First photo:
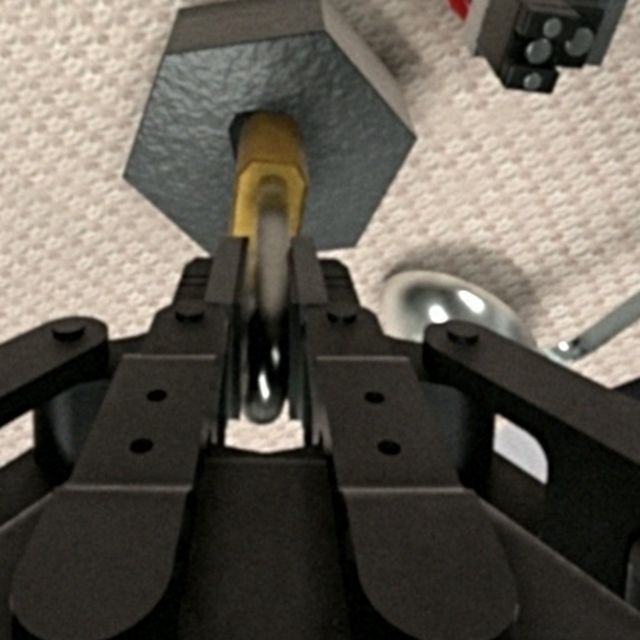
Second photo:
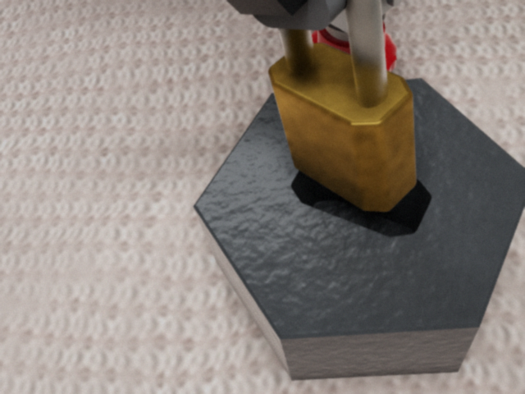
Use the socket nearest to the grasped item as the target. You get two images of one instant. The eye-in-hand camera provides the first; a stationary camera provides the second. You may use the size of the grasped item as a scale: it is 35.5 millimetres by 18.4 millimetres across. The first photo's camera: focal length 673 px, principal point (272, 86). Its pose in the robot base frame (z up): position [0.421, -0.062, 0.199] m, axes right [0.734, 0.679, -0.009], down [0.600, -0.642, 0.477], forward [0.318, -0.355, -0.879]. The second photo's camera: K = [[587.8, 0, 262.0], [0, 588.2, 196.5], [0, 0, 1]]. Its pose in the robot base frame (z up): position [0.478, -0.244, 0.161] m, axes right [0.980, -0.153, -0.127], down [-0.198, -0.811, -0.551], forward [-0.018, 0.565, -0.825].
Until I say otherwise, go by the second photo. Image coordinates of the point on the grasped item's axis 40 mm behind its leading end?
(330, 49)
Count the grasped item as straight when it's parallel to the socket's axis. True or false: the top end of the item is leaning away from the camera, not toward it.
True
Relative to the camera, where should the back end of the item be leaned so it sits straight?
Toward the camera
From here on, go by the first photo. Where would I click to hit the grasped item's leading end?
(267, 166)
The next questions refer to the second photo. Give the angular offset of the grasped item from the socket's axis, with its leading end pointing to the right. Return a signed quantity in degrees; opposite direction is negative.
+6
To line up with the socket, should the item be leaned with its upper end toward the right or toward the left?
Its upper end should be leaned toward the right.
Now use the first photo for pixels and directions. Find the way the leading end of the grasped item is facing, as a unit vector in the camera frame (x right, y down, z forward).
[-0.01, -0.35, 0.94]
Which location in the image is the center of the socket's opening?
(266, 159)
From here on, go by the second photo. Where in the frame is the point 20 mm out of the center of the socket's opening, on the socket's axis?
(360, 146)
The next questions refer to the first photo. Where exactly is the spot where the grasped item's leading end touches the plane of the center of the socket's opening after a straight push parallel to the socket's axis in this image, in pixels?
(267, 151)
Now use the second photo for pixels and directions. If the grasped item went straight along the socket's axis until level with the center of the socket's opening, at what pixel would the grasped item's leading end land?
(350, 185)
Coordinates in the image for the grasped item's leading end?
(350, 168)
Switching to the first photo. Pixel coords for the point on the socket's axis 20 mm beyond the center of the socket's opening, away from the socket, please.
(265, 198)
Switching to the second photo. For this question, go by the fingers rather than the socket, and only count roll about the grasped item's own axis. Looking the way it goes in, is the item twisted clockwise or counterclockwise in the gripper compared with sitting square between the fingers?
It's twisted clockwise in the gripper.
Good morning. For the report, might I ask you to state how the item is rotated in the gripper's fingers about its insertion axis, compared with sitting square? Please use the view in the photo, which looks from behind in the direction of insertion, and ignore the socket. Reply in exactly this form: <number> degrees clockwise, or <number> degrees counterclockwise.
7 degrees clockwise
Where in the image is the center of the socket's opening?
(359, 191)
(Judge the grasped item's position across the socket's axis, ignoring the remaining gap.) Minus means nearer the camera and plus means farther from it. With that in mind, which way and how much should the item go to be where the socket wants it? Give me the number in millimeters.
-2 mm
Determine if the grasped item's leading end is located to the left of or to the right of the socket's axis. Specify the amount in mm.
Left, 2 mm
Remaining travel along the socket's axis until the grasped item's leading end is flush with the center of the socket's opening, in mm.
8 mm
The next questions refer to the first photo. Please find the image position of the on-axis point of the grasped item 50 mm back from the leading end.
(266, 264)
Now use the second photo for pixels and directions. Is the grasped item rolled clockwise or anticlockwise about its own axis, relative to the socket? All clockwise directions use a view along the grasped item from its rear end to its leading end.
Clockwise
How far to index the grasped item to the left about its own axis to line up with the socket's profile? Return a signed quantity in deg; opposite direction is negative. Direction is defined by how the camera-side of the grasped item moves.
-17
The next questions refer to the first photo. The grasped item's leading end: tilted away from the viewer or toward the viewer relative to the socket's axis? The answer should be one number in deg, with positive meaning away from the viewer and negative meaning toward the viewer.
+8
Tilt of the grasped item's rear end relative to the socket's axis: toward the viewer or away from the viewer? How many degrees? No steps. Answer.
Toward, 8 degrees
